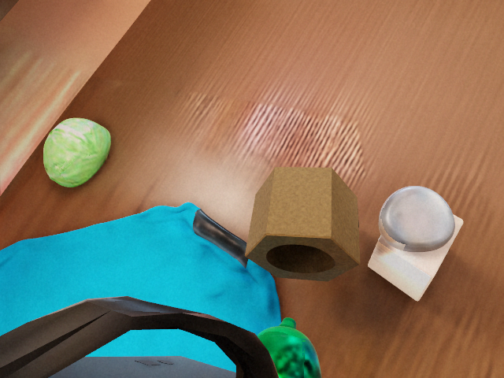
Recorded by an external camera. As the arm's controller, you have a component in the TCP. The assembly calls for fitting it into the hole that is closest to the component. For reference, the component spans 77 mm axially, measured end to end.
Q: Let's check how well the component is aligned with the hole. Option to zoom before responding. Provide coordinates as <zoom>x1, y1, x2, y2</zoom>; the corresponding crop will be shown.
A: <zoom>150, 148, 380, 378</zoom>
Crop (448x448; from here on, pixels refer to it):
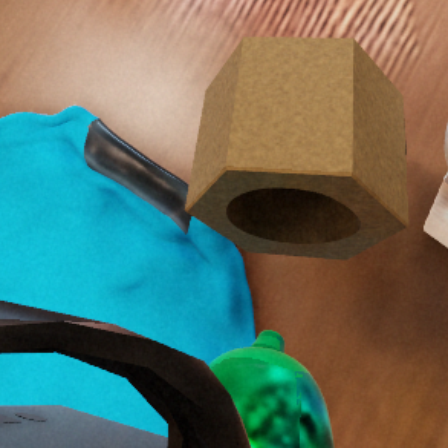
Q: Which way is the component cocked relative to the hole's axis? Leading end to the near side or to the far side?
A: near side
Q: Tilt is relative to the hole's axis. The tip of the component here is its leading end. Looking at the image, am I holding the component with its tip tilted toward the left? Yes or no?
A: No
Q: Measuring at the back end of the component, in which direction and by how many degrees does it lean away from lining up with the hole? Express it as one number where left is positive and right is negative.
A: +2.8°
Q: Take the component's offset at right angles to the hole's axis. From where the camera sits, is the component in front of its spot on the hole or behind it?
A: in front
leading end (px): (271, 331)
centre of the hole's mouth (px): (292, 219)
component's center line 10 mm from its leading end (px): (264, 387)
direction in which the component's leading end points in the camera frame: [0.19, -0.82, 0.54]
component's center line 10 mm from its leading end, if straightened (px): (267, 387)
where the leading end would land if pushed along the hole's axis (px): (281, 209)
